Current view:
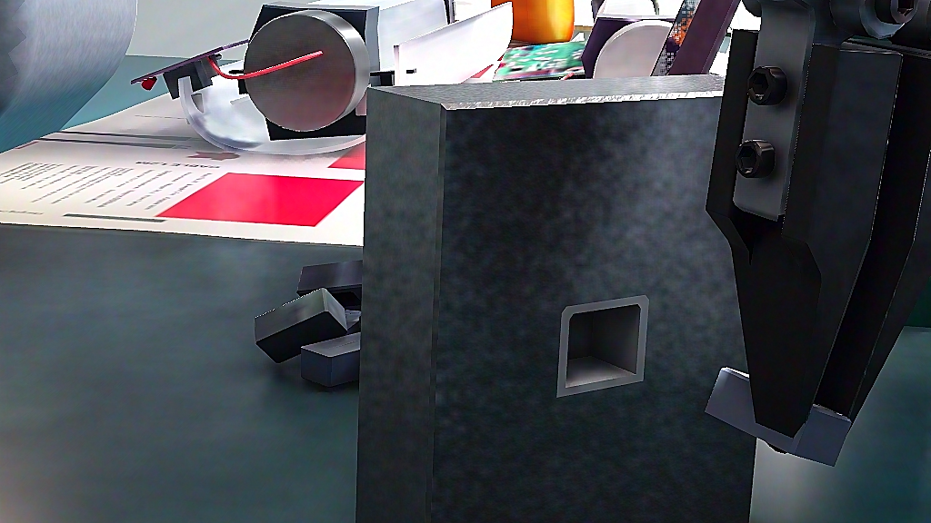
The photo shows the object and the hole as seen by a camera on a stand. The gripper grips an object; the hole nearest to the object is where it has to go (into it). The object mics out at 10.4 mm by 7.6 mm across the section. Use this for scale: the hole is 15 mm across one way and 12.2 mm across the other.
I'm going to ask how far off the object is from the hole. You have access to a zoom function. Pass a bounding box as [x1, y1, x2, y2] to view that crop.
[440, 43, 920, 523]
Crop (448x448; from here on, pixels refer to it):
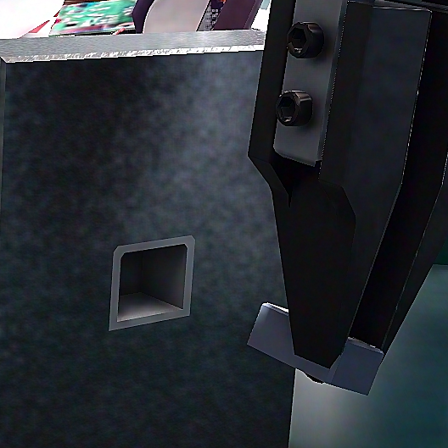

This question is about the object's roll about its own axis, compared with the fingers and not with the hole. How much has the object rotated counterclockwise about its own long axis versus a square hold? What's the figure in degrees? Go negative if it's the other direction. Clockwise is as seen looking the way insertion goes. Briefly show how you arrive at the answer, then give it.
Across its leading end, its midline runs from [265, 349] to [281, 307]
Square in the fingers, that would run from [270, 349] to [276, 306]
So it's rolled about 18° clockwise
Answer: -18

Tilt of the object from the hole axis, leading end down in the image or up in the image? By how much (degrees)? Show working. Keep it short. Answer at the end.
Leading end at [273, 328]
10 mm back along its center line: [315, 347]
If it were straight, that would be at [317, 345]
The difference has a component of 2.7 px down in the image
At about 6.17 px/mm, that's 2.7 / 6.17 = 0.4 mm
Its rear end leans asin(0.4 / 10) = 2° that way, so its leading end points up in the image
Answer: 2° up

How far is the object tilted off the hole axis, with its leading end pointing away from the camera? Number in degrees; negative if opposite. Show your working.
If it were straight, the object would be seen about 49° from end-on
It's seen about 47° from end-on
Its rear end leans 49 - 47 = 2° towards the camera, so its leading end points away from the camera
Answer: 2

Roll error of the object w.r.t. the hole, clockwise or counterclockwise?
Clockwise

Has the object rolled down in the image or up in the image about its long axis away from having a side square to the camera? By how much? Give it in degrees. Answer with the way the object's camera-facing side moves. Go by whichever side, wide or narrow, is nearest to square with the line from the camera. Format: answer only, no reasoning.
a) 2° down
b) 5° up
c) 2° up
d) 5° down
d

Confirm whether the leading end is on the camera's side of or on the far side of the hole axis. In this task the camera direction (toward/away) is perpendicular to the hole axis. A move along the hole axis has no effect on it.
Far side

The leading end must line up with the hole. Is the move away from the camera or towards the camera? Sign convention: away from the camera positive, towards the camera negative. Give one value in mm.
-11.0
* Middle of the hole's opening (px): [152, 282]
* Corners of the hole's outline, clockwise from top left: [121, 253], [187, 243], [182, 309], [117, 321]
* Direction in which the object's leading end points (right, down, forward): [-0.52, -0.24, 0.82]

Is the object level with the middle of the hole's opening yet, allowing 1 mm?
No
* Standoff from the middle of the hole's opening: 19.7 mm
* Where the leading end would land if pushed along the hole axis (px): [194, 297]
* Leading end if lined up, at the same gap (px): [231, 313]
